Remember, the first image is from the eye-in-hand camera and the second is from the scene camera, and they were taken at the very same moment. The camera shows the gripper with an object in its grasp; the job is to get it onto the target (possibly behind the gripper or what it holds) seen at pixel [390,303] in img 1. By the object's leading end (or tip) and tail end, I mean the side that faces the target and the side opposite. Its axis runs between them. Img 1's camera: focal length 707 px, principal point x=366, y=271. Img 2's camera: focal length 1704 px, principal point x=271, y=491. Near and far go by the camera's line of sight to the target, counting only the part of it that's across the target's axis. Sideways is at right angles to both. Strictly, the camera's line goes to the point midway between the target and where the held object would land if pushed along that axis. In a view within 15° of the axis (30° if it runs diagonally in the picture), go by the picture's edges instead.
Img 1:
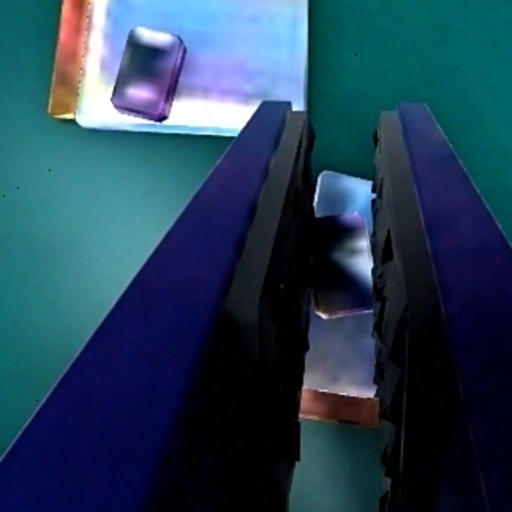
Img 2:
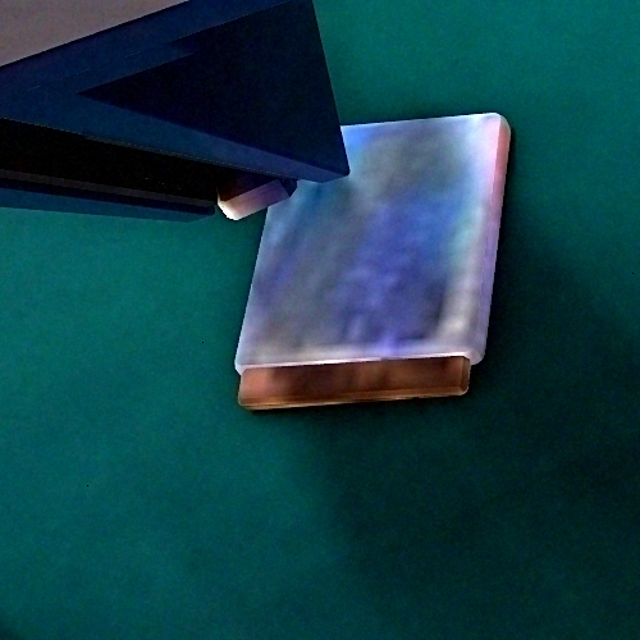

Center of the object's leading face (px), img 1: x=341, y=266
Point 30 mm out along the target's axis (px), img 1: x=416, y=287
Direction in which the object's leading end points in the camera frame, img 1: [-0.02, 0.14, 0.99]
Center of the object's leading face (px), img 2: x=256, y=164
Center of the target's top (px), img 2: x=366, y=245
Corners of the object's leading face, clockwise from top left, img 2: x=216, y=137, x=283, y=107, x=298, y=193, x=228, y=223
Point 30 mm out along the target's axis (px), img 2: x=262, y=77
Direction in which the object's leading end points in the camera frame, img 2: [0.43, 0.47, 0.77]
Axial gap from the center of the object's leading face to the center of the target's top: 13.2 mm
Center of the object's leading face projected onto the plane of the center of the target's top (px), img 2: x=301, y=232
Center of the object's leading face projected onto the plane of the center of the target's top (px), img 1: x=338, y=276
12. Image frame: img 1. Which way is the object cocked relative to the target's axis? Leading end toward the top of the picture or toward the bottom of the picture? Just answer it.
Down
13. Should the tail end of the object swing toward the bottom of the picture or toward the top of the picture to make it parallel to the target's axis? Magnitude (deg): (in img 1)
Down, 2°
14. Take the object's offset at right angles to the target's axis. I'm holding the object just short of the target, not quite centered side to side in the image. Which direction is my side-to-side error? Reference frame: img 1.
Leftward.
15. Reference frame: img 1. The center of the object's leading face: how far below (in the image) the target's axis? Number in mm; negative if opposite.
-4.3
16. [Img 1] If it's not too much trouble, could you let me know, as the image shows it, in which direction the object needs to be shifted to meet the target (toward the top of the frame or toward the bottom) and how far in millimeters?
Toward the bottom of the frame, 4.3 mm
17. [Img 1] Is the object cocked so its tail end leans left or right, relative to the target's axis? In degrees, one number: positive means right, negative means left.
-2
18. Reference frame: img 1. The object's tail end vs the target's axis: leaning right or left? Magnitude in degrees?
Left, 2°
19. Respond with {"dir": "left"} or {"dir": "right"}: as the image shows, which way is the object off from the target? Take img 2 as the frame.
{"dir": "left"}
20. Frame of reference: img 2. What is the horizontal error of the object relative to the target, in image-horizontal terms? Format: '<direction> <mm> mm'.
left 5.5 mm
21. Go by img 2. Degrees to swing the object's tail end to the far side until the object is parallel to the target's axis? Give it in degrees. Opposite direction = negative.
-3
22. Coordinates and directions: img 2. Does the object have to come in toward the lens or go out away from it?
in
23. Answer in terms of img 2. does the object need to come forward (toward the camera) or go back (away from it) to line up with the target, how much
forward, 7.3 mm
